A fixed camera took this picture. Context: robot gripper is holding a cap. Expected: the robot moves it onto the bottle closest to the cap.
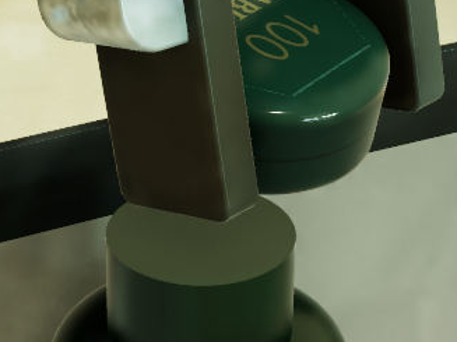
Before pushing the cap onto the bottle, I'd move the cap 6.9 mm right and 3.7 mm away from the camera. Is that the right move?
No. That move goes the wrong way. Swing the cap's upper end 6.6 degrees left and 6.7 degrees away from the camera, pivoting on its bottom. Move the cap 6.9 mm left and 3.7 mm away from the camera. Then guide it straight on.
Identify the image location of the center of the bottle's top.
[200, 233]
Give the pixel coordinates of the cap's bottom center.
[246, 118]
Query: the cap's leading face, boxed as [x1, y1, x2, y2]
[120, 44, 372, 198]
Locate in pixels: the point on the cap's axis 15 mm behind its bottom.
[260, 37]
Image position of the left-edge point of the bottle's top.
[104, 231]
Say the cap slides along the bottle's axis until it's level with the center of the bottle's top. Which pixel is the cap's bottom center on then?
[243, 246]
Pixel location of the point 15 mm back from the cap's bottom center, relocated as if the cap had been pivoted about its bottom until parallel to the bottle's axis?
[249, 30]
